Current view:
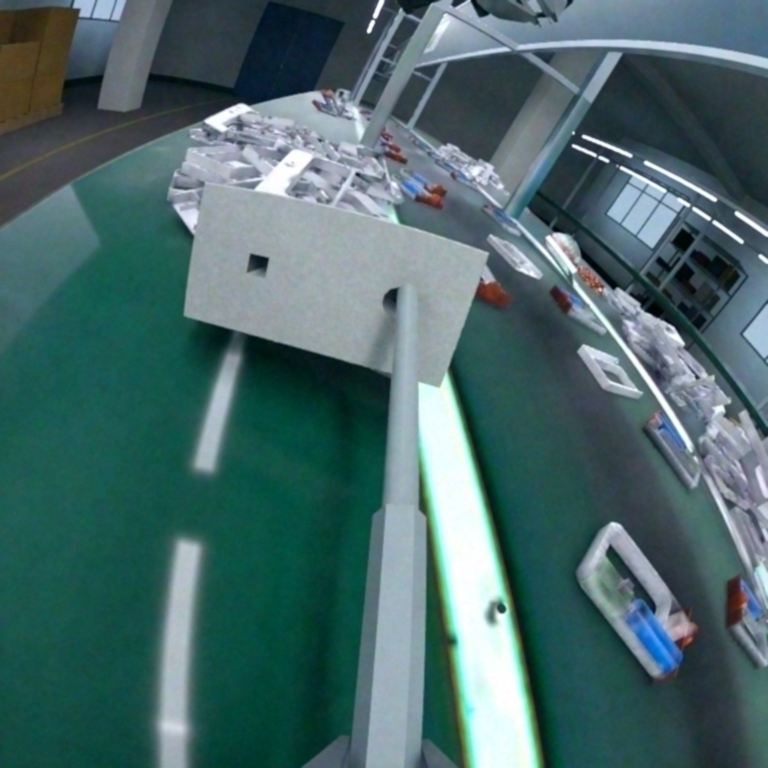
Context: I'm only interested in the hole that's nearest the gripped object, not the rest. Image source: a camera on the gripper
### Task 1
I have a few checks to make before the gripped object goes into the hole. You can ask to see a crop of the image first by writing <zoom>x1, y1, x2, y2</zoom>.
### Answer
<zoom>350, 230, 470, 350</zoom>
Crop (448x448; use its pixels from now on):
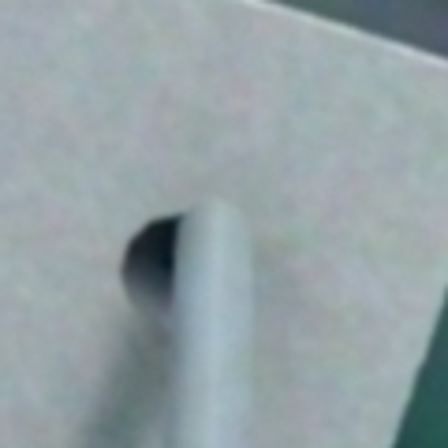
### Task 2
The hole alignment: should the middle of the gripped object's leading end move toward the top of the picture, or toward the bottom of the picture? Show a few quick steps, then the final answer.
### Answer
Leading end at [214, 230], hole at [179, 272]
Gap along the axis ≈ 6.9 mm
Pushed straight in, it lands at [213, 219]
Its miss has a component of 53.6 px toward the top of the picture
Scale that way ≈ 9.55 px/mm
Offset = 53.6 / 9.55 = 5.6 mm
Answer: Down
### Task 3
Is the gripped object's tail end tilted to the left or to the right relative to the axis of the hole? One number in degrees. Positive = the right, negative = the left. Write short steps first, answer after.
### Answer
Leading end at [214, 230]
30 mm back along its center line: [210, 402]
If it were straight, that would be at [220, 298]
The difference has a component of 8.4 px to the left
At about 12.81 px/mm, that's 8.4 / 12.81 = 0.7 mm
Its tail end leans asin(0.7 / 30) = 1° that way, so its leading end points to the right
Answer: -1
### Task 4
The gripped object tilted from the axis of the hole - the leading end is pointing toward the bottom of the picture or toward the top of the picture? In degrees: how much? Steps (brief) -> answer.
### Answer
Leading end at [214, 230]
30 mm back along its center line: [210, 402]
If it were straight, that would be at [220, 298]
The difference has a component of 108.9 px toward the bottom of the picture
At about 12.35 px/mm, that's 108.9 / 12.35 = 8.8 mm
Its tail end leans asin(8.8 / 30) = 17° that way, so its leading end points toward the top of the picture
Answer: Up, 17°
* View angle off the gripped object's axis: 27°
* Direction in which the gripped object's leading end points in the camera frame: [0.06, -0.65, 0.75]
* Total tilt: 17°
